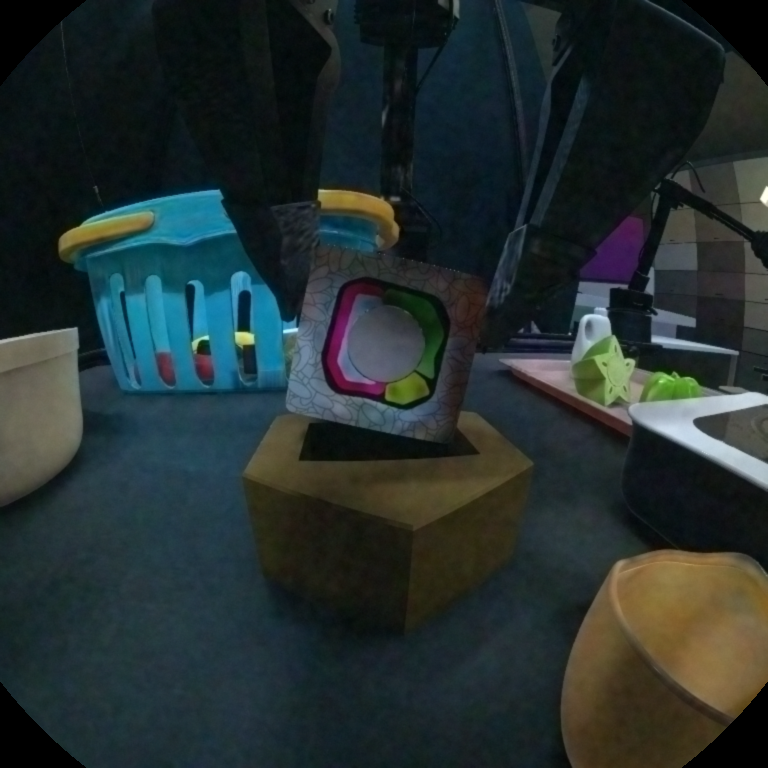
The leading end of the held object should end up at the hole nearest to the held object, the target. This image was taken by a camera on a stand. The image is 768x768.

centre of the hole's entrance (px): (386, 438)
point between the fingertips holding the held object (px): (389, 330)
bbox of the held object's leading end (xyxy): [284, 393, 451, 445]
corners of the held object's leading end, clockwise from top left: (284, 410), (306, 393), (437, 420), (451, 445)
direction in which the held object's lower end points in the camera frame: [-0.21, 0.97, 0.15]
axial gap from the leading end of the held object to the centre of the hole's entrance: 4.1 mm
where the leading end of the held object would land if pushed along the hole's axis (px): (370, 432)

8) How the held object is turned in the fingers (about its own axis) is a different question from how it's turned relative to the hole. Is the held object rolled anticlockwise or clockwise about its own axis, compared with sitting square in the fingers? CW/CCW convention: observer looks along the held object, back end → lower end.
anticlockwise

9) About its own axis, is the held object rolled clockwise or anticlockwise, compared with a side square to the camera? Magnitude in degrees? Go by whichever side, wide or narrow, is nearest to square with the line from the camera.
0°

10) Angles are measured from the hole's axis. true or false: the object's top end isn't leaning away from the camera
false

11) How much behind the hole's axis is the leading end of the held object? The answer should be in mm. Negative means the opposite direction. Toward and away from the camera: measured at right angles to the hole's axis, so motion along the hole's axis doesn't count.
3.4

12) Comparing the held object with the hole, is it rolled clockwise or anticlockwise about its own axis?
clockwise

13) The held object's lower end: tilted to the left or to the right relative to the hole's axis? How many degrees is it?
11° left
